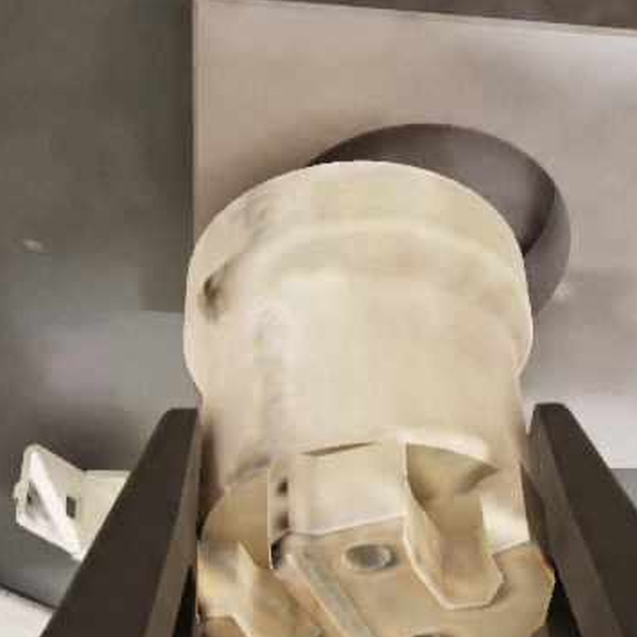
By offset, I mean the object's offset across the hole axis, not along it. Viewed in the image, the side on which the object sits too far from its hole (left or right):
Left
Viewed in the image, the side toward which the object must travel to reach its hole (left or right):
Right
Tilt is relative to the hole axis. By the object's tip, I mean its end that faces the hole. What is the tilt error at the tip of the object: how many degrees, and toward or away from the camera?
4° toward the camera
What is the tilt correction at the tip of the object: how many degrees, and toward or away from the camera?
4° away from the camera
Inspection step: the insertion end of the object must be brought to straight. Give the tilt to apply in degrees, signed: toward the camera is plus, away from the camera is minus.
-4°
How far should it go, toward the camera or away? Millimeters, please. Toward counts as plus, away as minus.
-5.3 mm
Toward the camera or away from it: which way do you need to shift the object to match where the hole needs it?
Away
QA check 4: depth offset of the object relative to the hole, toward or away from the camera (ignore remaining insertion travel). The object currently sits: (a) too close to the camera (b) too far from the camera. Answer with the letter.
a
